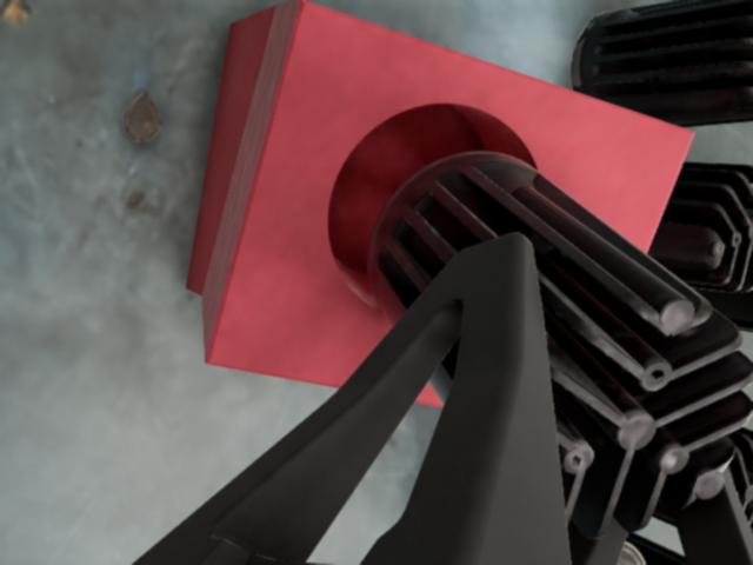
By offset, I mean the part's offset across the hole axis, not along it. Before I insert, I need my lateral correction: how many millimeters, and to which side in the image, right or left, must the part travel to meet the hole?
6.3 mm, left
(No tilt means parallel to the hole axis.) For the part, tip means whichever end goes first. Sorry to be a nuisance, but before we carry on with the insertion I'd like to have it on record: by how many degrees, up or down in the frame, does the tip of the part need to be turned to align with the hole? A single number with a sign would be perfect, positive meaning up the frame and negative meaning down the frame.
-5°
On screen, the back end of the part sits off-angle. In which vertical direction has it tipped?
Down
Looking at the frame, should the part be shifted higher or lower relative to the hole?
Higher
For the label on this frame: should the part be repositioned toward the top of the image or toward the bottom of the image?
Top
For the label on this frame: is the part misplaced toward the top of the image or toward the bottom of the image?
Bottom
